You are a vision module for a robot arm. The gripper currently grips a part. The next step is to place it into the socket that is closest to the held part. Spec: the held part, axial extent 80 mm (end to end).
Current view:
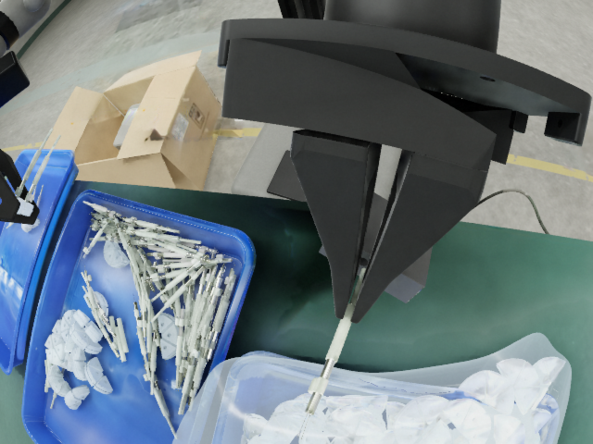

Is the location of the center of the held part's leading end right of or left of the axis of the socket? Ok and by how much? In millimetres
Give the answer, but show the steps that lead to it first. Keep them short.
Leading end at (364, 269), socket at (362, 261)
Gap along the axis ≈ 6.5 mm
Pushed straight in, it lands at (368, 260)
Its miss has a component of 4.2 px right
Scale that way ≈ 2.04 px/mm
Offset = 4.2 / 2.04 = 2.1 mm
=> right, 2.1 mm

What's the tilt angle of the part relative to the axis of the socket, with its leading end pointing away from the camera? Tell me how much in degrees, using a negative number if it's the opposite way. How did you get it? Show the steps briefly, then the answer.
If it were straight, the part would be seen about 47° from end-on
It's seen about 52° from end-on
Its rear end leans 52 - 47 = 5° farther from the camera, so its leading end points closer to the camera
=> -5

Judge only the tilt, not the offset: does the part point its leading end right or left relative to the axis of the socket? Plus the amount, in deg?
left, 4°

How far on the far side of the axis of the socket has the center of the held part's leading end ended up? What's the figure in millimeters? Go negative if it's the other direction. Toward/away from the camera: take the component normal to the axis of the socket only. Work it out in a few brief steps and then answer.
Leading end at (364, 269), socket at (362, 261)
Gap along the axis ≈ 6.5 mm
Pushed straight in, it lands at (368, 260)
Its miss has a component of 3.6 px closer to the camera
Scale that way ≈ 1.45 px/mm
Offset = 3.6 / 1.45 = 2.5 mm
=> -2.5

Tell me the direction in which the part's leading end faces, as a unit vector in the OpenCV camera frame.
[0.39, -0.64, 0.66]

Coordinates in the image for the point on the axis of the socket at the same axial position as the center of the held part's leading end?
(358, 270)

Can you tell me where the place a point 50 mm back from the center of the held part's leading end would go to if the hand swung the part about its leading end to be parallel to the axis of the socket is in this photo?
(322, 359)
